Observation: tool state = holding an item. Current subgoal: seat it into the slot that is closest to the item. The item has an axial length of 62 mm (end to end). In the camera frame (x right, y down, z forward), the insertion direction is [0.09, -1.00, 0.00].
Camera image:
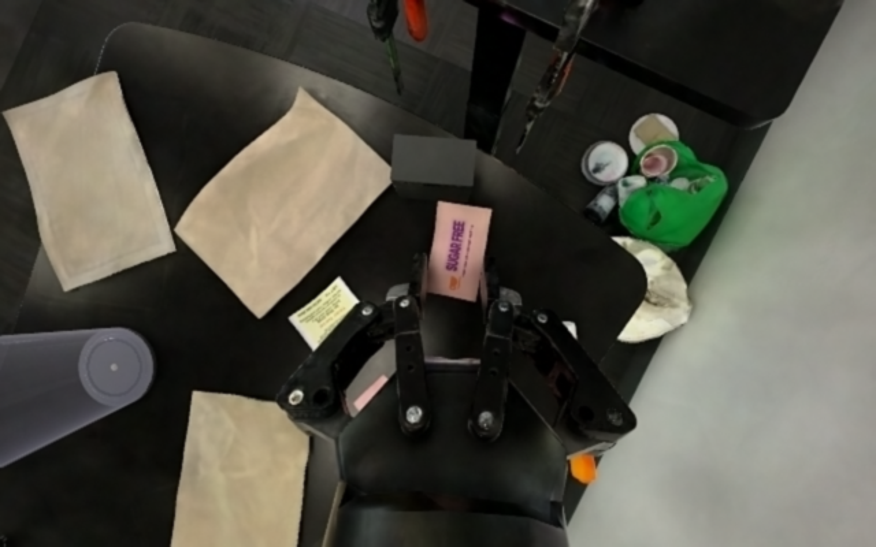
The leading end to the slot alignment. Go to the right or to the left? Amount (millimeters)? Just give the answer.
Left, 23.7 mm
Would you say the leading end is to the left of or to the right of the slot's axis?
Right
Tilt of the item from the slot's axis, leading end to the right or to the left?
Right
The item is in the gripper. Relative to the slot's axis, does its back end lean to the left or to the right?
Left
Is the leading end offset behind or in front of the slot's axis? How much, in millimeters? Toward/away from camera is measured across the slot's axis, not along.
Can't tell exactly from this view: probably between 18.0 mm in front and 5.0 mm in front. A closer look or another angle would help.
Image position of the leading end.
(464, 204)
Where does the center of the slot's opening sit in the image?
(431, 185)
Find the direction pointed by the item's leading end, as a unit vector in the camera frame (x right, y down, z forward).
[0.16, -0.99, -0.02]
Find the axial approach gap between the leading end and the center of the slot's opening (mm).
13.6 mm
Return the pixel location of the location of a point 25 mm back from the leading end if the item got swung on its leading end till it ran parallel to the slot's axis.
(461, 242)
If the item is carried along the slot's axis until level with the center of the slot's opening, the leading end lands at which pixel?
(466, 184)
